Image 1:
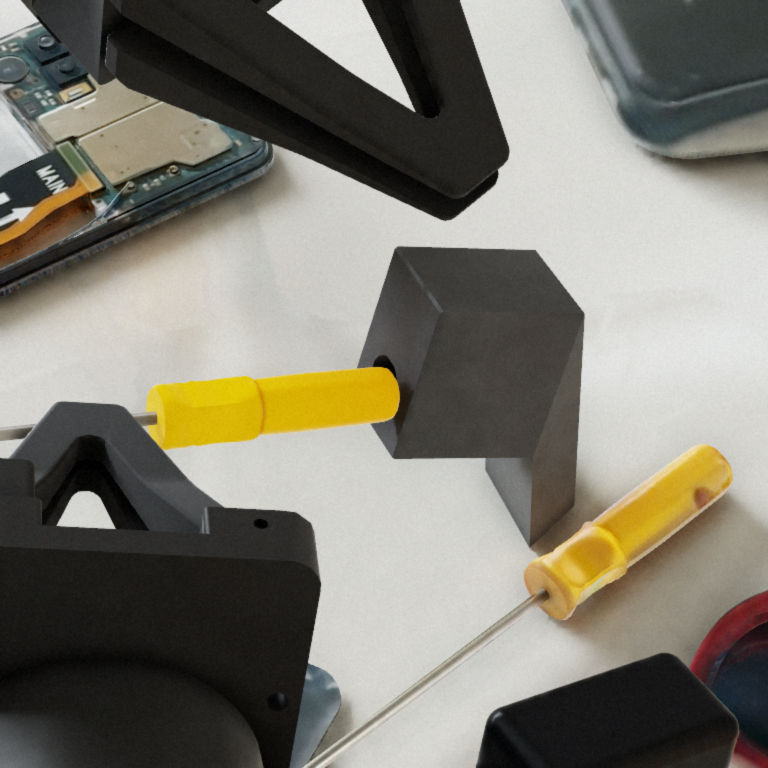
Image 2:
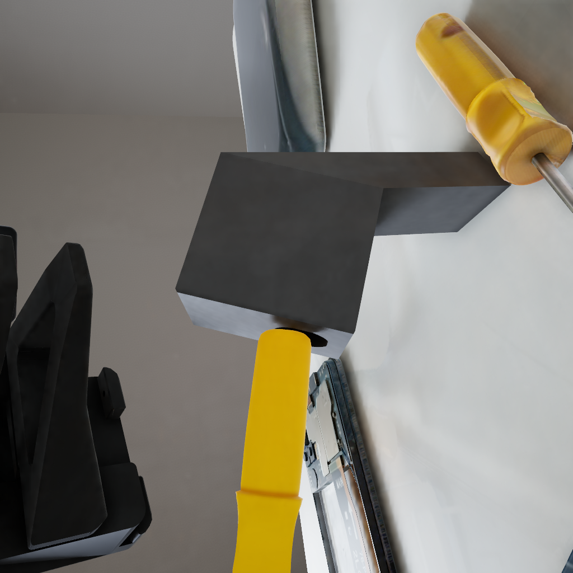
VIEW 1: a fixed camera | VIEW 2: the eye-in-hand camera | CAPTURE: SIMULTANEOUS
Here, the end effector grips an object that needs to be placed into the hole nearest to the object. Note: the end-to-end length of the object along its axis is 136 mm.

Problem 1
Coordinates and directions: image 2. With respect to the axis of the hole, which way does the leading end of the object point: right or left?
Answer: left

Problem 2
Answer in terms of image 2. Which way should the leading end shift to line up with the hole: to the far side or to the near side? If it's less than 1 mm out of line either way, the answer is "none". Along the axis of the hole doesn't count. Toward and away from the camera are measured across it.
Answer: far side

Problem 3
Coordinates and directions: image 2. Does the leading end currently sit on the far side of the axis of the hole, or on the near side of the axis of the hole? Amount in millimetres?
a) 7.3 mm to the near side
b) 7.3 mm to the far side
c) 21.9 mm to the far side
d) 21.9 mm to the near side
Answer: a

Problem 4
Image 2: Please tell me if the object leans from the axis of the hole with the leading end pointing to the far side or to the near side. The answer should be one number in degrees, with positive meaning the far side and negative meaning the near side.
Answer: -1.1
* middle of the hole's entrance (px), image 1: [382, 385]
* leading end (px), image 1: [392, 392]
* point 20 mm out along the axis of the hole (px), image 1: [296, 384]
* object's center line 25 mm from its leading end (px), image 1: [279, 405]
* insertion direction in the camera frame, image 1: [0.89, 0.00, 0.46]
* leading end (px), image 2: [285, 333]
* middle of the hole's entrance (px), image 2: [300, 337]
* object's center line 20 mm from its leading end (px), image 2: [275, 434]
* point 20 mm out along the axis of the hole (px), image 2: [279, 429]
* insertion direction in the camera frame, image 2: [0.23, -0.91, 0.34]
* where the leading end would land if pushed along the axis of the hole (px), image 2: [287, 325]
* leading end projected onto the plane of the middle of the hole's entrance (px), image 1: [400, 392]
